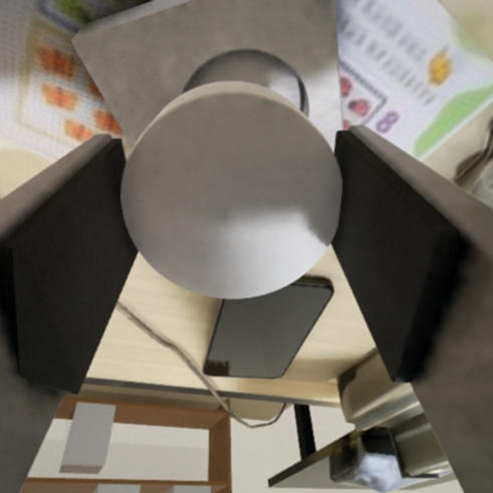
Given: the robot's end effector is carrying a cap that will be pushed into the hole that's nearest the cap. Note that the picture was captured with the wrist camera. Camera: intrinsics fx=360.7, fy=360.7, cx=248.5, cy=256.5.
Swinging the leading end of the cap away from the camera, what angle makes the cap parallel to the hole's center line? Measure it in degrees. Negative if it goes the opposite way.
-17
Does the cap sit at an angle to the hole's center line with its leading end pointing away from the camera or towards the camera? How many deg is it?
away, 17°
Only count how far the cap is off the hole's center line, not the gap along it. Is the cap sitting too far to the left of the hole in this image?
Yes
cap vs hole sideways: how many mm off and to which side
5.5 mm, left
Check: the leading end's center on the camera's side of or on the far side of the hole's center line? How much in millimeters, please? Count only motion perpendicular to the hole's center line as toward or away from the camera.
camera's side, 13.9 mm
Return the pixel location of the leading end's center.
(232, 183)
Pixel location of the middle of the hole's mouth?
(244, 119)
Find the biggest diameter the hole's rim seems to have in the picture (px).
130 px
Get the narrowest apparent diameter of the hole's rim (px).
123 px
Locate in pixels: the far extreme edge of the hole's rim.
(247, 172)
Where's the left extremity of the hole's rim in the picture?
(180, 123)
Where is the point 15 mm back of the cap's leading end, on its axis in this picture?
(233, 205)
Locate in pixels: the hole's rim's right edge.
(309, 114)
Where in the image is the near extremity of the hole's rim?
(240, 48)
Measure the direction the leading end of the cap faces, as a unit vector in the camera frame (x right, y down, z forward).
[-0.05, -0.53, 0.85]
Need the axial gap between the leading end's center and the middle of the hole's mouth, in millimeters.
61.4 mm
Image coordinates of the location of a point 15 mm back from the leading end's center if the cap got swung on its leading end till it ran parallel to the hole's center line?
(234, 220)
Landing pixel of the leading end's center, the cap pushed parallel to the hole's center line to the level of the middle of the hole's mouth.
(229, 86)
